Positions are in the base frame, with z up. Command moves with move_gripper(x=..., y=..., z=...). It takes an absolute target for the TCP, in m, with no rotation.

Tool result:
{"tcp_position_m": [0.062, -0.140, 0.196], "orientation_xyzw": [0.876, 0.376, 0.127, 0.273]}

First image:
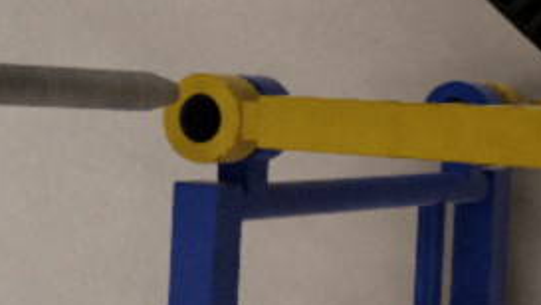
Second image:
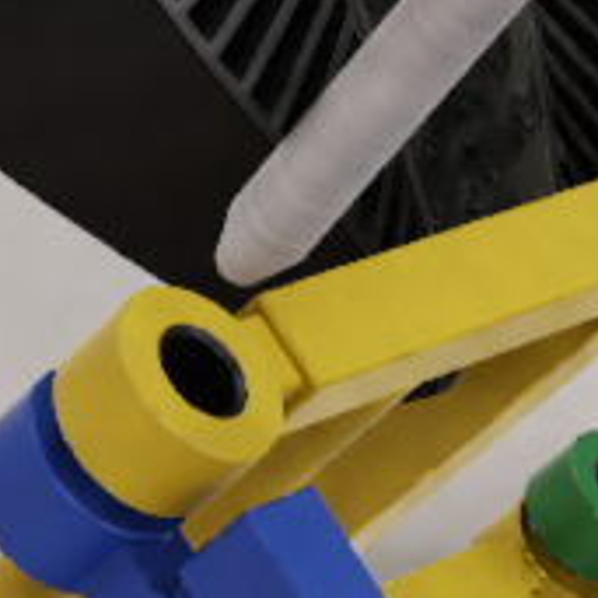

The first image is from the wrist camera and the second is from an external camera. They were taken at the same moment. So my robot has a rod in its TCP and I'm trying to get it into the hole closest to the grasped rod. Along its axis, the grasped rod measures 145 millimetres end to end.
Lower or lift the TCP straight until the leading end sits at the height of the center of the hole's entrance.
move_gripper(x=0.062, y=-0.140, z=0.188)
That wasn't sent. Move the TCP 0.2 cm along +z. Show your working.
Now at [0.062, -0.140, 0.196]
Move by [0.000, 0.000, 0.002]
x: 0.062 + 0.000 = 0.062
y: -0.140 + 0.000 = -0.140
z: 0.196 + 0.002 = 0.198
=> move_gripper(x=0.062, y=-0.140, z=0.198)
